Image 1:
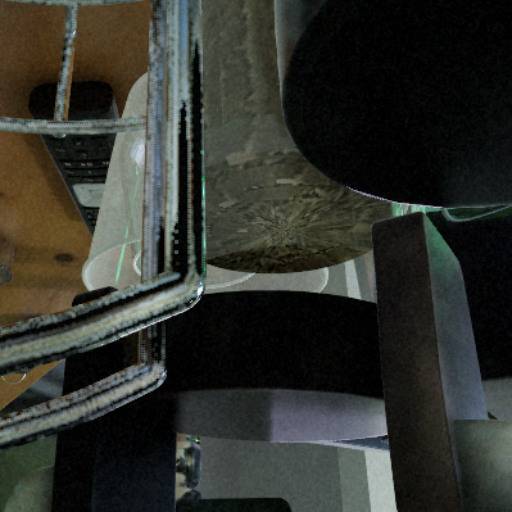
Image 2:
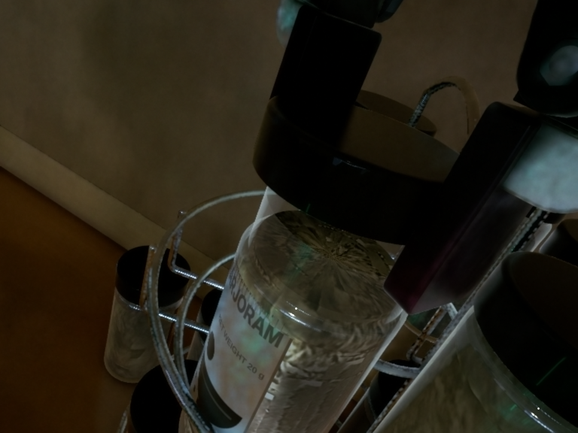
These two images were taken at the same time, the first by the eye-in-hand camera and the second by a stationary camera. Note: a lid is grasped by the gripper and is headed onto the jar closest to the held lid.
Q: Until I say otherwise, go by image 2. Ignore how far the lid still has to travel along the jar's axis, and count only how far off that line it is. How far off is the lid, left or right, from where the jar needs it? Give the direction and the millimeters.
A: 2.8 mm left

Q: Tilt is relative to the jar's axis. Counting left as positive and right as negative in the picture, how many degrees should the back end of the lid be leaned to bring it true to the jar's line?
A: -3°

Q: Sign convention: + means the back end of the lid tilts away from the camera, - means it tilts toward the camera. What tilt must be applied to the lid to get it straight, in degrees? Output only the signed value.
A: -2

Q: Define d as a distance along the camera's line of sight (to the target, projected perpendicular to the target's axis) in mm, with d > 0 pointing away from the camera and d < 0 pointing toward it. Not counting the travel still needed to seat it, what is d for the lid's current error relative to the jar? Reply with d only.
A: 1.6

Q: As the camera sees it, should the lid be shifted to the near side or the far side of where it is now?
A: the near side
